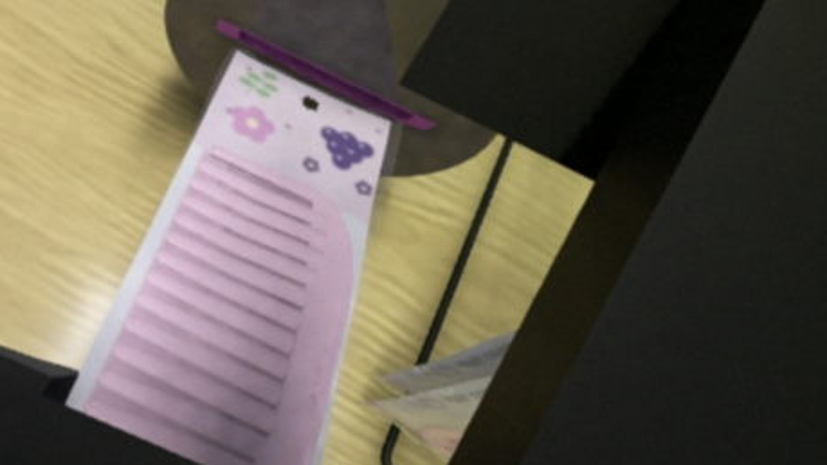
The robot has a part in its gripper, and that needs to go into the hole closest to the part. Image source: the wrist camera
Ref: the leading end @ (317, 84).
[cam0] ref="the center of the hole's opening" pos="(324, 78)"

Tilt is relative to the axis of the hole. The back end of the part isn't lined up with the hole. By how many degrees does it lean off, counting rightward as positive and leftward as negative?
+3°
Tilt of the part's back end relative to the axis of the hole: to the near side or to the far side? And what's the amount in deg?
Near side, 19 deg
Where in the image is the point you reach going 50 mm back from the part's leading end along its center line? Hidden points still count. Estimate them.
(287, 181)
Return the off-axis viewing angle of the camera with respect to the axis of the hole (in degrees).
54 deg
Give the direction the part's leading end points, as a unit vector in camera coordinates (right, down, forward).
[0.25, -0.66, 0.71]
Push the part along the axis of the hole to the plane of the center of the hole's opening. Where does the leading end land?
(320, 76)
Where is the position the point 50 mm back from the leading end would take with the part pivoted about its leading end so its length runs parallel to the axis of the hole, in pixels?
(266, 206)
